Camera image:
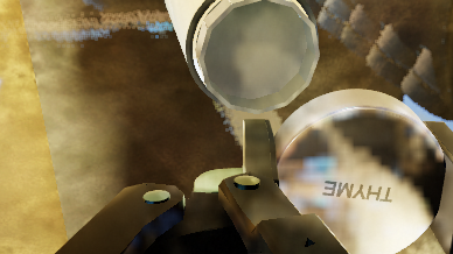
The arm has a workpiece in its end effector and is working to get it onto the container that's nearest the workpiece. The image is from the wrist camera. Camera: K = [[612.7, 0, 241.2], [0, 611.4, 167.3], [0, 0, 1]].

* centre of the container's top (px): (260, 57)
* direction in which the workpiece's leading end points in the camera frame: [-0.03, -0.43, 0.90]
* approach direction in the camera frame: [-0.20, -0.48, 0.85]
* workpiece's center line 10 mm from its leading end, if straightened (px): (362, 188)
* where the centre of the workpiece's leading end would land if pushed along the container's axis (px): (300, 102)
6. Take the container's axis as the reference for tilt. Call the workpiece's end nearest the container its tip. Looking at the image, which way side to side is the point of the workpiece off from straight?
Right
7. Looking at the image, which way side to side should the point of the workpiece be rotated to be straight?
Left
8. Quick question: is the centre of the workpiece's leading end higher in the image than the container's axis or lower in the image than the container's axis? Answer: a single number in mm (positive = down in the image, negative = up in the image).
16.2
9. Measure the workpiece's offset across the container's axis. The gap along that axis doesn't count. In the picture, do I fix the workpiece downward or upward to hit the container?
Fix it upward in the picture.
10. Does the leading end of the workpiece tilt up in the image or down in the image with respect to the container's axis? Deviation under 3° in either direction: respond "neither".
down
